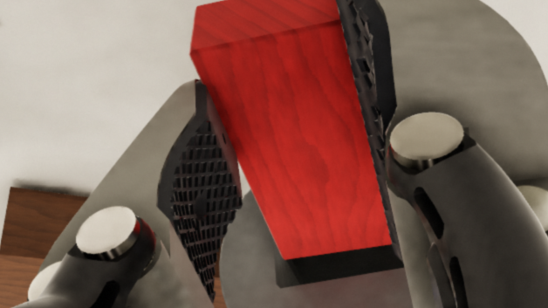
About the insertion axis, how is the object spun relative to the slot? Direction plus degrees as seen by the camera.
CW 1.6°
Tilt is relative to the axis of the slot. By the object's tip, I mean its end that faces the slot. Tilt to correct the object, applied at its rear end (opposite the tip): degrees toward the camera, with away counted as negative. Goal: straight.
9.6°
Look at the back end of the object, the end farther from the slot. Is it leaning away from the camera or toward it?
Away
